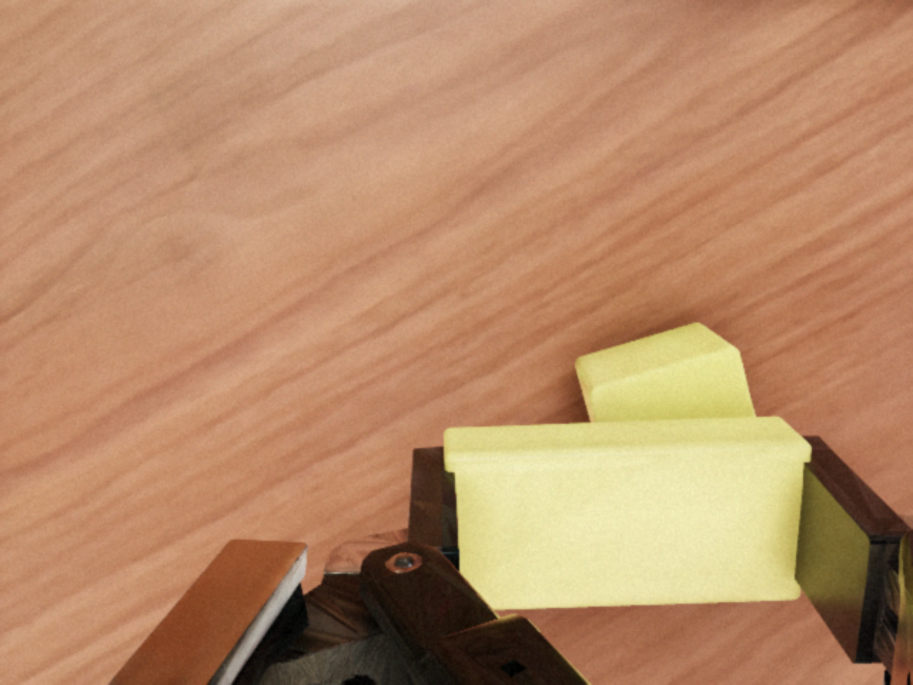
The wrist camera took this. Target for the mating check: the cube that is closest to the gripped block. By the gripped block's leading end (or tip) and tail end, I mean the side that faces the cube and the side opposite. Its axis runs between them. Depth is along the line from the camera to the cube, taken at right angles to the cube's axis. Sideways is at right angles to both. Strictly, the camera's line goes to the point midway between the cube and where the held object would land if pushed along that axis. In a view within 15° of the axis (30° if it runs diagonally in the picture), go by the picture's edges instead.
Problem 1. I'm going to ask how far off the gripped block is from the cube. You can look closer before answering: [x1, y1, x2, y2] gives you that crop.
[343, 115, 913, 685]
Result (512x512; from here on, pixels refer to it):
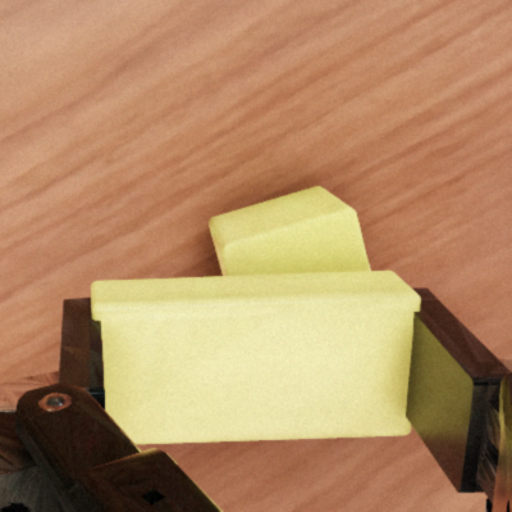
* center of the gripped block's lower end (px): [241, 340]
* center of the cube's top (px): [304, 291]
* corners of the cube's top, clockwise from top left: [216, 246], [356, 204], [391, 336], [255, 374]
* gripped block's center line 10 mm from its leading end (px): [250, 362]
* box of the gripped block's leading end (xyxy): [90, 268, 393, 410]
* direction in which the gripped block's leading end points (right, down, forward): [-0.02, -0.25, 0.97]
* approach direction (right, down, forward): [0.05, -0.18, 0.98]
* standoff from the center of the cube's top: 6.5 mm
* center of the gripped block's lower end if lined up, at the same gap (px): [310, 300]
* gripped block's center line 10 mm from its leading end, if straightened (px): [247, 358]
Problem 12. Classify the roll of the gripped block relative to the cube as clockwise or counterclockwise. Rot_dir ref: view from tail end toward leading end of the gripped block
clockwise
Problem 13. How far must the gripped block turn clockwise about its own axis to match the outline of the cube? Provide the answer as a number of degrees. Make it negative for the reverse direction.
-16
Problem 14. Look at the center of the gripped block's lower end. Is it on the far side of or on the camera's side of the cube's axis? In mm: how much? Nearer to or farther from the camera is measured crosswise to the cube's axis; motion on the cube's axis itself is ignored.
far side, 1.3 mm
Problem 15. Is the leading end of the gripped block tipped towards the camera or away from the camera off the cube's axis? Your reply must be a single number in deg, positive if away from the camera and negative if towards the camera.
-5
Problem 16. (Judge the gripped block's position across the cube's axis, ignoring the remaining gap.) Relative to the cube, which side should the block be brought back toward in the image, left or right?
Right
